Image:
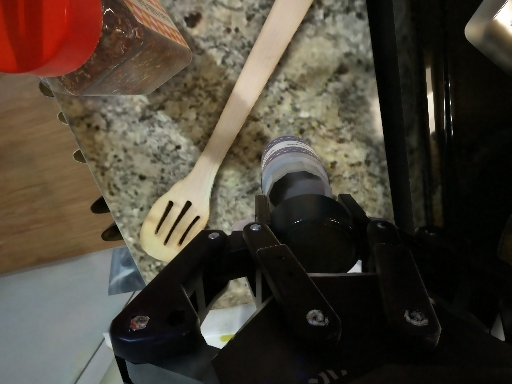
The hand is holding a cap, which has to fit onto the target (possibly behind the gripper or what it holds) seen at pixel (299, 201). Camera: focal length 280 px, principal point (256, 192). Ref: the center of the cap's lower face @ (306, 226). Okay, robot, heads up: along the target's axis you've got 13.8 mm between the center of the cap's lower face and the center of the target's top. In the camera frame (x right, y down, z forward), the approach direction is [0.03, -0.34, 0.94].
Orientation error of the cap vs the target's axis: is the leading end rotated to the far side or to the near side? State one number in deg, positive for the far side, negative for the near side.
-13
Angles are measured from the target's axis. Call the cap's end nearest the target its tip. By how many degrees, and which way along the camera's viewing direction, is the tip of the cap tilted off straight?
13° toward the camera
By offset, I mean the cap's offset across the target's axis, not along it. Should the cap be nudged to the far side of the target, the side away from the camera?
No
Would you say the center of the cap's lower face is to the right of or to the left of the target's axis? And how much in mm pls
0.0 mm
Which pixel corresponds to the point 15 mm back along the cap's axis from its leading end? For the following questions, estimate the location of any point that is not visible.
(312, 246)
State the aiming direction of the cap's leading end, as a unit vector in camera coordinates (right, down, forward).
[-0.02, -0.53, 0.85]
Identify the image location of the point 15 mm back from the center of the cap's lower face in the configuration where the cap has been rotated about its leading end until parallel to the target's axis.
(311, 240)
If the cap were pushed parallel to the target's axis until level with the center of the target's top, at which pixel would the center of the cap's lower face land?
(303, 216)
